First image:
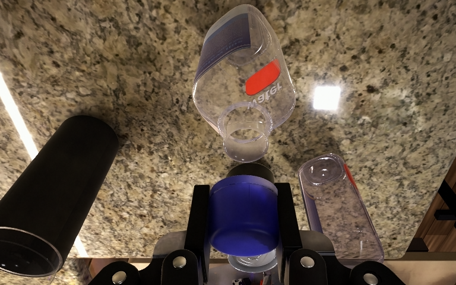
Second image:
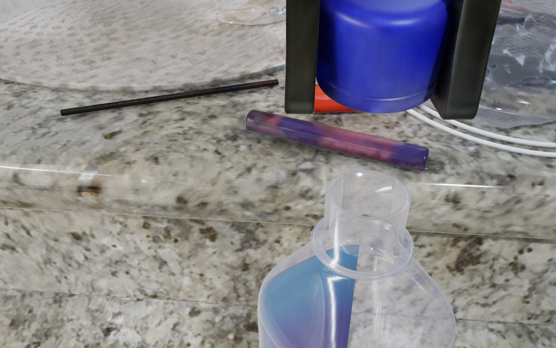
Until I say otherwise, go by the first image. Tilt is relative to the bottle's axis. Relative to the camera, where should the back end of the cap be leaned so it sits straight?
Toward the camera
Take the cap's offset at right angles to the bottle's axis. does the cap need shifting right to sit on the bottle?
yes
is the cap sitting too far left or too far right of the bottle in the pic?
too far left
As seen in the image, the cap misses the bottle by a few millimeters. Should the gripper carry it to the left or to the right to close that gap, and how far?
To the right, 1.7 mm
